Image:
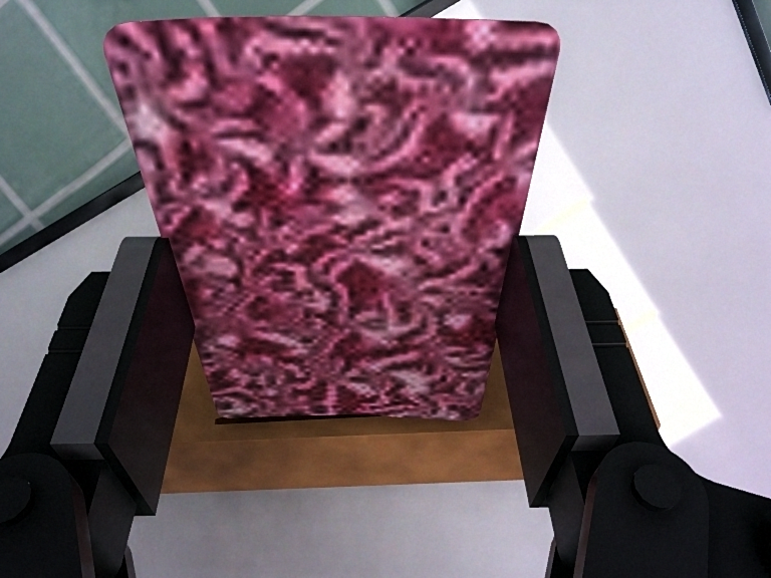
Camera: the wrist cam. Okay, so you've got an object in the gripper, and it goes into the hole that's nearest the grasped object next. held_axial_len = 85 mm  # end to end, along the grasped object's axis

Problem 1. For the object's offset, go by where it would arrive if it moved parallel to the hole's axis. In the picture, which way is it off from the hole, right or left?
right
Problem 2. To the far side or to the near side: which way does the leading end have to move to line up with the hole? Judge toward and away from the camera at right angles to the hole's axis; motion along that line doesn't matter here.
far side
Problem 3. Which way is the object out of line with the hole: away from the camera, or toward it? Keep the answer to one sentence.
It is out of line toward the camera.
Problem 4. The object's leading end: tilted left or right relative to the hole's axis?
left
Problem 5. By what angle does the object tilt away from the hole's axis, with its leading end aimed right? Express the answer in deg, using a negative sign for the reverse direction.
-4
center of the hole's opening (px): [339, 410]
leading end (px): [349, 417]
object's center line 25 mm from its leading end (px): [347, 342]
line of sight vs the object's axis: 33°
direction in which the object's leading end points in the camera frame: [-0.02, 0.71, 0.71]
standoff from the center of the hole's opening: 7 mm
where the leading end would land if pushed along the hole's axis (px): [352, 434]
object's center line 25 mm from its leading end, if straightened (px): [337, 343]
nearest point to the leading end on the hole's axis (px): [335, 392]
